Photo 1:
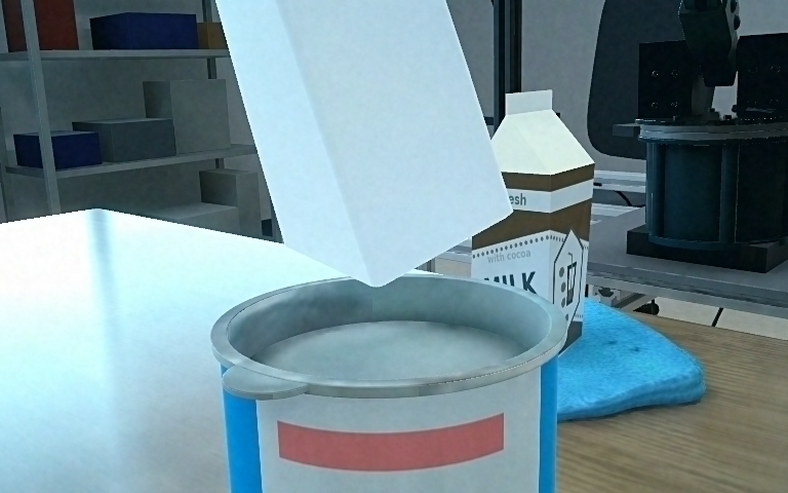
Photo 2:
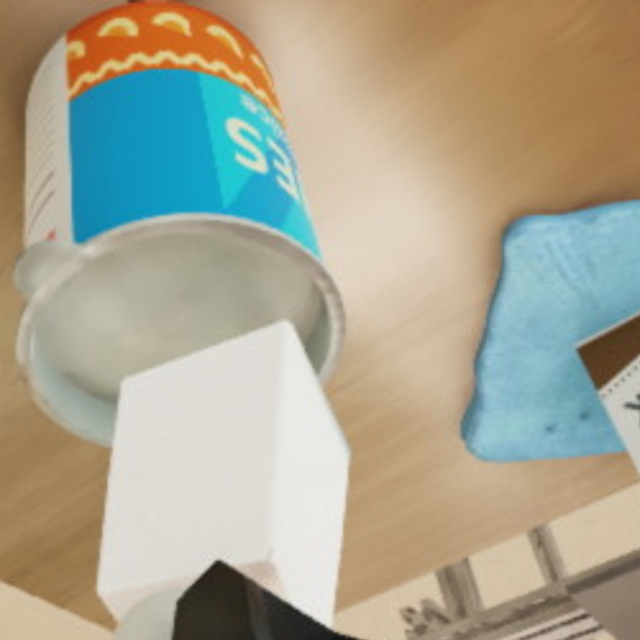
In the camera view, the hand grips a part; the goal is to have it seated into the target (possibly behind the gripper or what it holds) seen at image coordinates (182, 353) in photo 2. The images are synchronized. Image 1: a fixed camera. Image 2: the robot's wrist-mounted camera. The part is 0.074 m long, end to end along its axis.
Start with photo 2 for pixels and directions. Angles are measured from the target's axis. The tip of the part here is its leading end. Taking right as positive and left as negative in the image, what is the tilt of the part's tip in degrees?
9°

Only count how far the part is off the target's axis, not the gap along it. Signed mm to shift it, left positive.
8.2 mm

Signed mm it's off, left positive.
-8.2 mm

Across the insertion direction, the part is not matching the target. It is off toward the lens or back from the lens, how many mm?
Back from the lens, 3.6 mm.

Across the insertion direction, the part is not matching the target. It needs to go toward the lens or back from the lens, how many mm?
Toward the lens, 3.6 mm.

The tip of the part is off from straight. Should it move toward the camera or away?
toward

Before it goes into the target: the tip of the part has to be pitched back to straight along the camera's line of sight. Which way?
Toward the lens

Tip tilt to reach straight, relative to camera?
17° toward the camera.
